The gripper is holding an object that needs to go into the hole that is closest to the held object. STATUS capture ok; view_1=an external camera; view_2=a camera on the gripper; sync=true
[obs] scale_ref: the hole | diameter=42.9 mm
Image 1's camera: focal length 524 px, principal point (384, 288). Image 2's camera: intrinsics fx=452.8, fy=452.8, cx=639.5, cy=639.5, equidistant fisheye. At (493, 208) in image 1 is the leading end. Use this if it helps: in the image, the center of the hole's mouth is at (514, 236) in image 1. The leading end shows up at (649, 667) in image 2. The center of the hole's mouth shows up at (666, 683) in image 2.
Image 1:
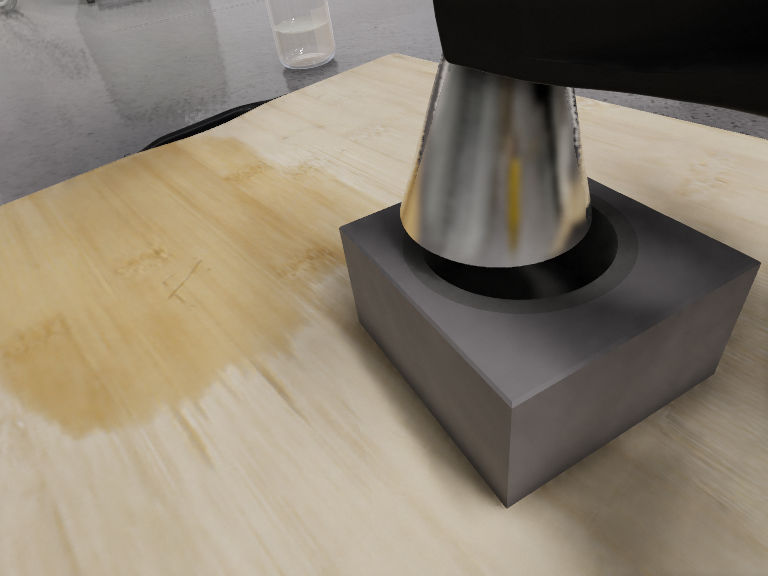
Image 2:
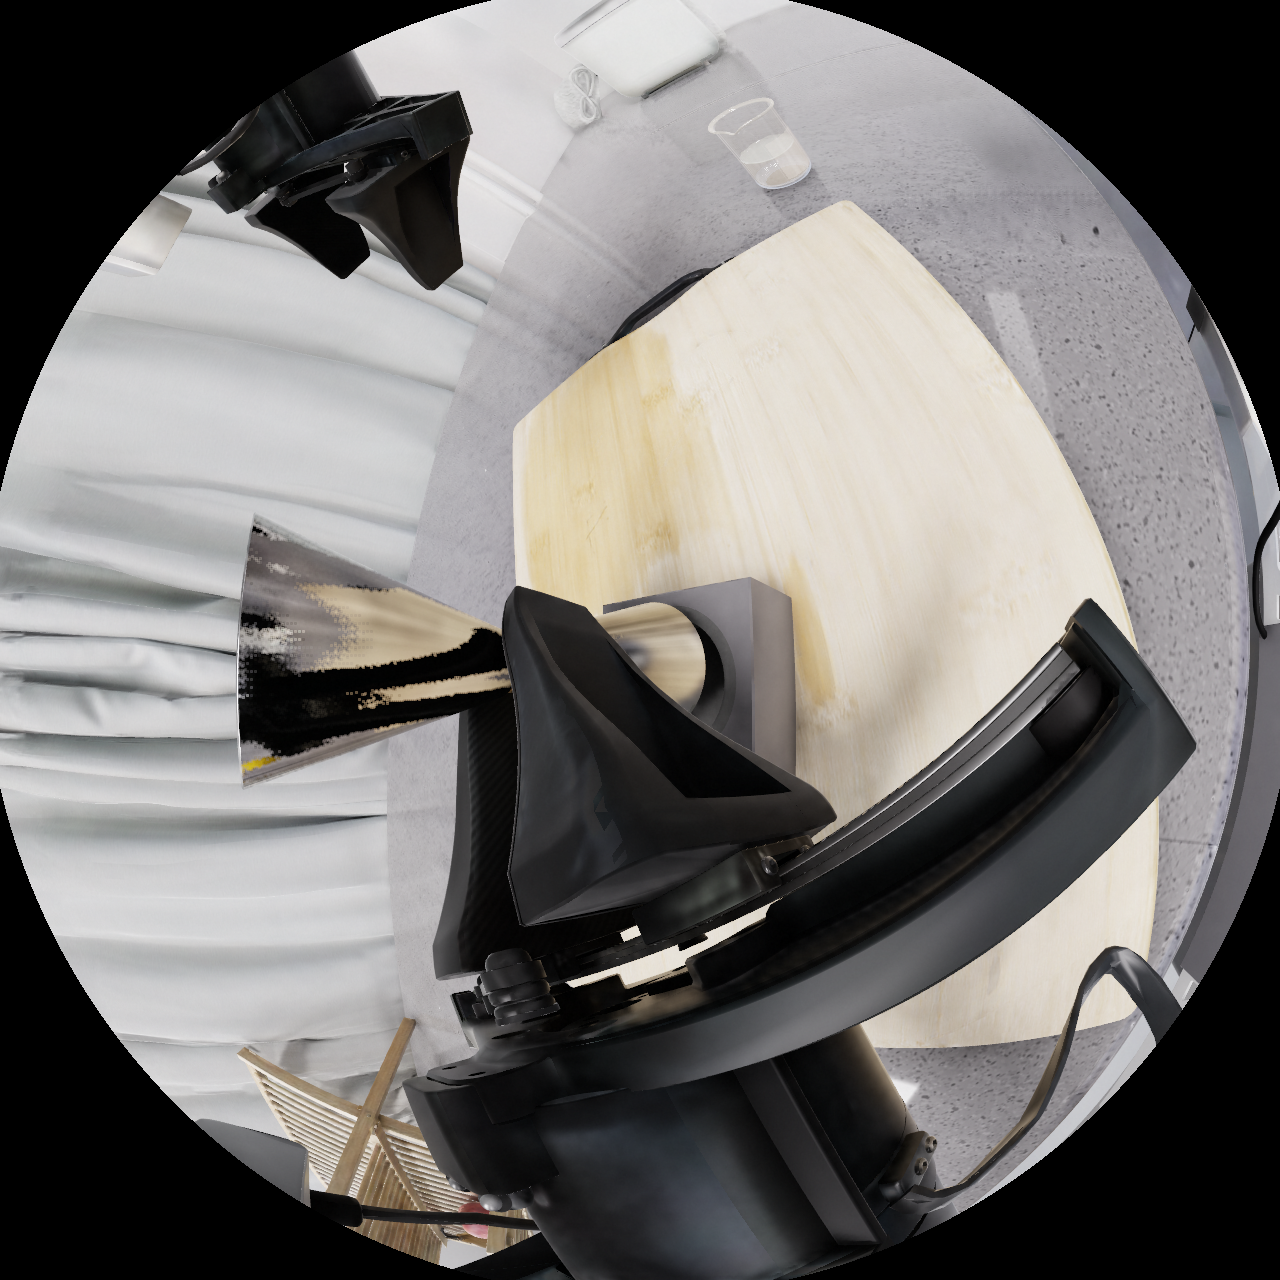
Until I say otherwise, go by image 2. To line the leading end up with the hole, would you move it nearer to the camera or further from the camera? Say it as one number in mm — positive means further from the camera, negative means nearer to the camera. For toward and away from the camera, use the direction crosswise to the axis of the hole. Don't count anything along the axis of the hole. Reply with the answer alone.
-2.8
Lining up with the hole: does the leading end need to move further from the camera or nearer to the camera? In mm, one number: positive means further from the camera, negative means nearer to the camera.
-2.8
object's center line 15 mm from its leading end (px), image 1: (497, 146)
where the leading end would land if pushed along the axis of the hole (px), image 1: (493, 230)
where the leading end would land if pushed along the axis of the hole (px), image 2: (661, 668)
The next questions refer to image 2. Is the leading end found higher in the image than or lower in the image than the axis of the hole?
higher
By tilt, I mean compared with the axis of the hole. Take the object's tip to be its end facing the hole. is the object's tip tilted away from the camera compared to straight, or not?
yes
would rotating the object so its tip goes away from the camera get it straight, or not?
no
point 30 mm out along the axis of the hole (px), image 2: (600, 679)
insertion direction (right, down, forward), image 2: [0.65, 0.11, 0.75]
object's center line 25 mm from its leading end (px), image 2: (593, 666)
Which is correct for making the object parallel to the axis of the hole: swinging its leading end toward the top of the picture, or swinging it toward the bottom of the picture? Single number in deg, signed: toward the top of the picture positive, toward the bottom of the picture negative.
-3
